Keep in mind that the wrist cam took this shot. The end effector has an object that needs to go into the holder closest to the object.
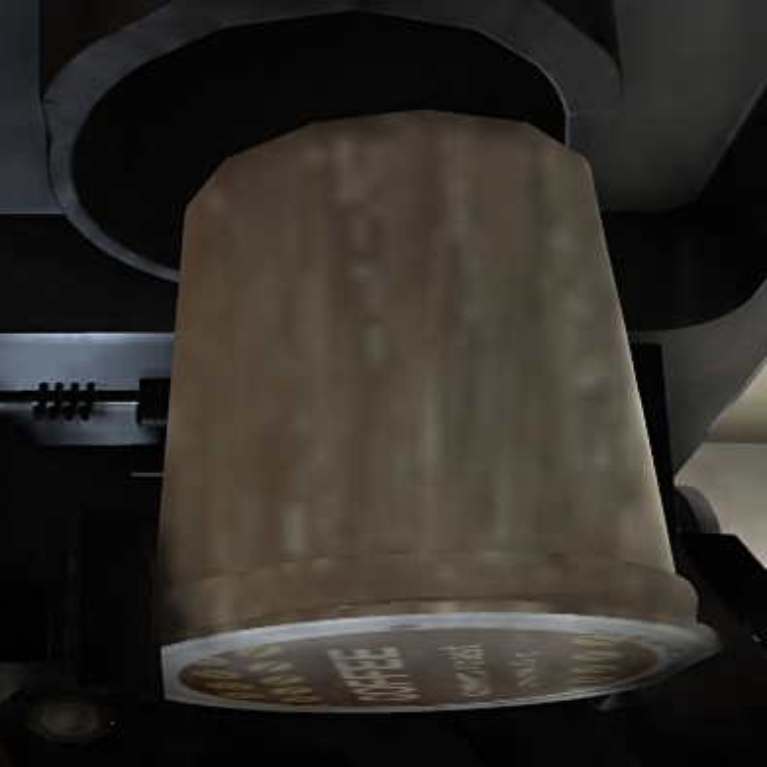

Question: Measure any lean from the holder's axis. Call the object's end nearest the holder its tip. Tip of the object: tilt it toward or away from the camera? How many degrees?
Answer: Away, 8.3°
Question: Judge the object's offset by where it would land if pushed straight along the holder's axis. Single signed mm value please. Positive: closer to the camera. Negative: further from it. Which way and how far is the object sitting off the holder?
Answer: 1.7
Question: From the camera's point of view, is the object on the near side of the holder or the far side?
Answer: The near side.
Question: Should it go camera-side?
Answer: No.
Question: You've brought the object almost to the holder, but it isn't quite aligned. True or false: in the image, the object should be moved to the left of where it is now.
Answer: True
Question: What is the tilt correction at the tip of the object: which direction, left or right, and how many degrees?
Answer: Left, 1.6°
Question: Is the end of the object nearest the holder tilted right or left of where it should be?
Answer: right
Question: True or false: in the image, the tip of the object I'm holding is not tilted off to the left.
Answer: True
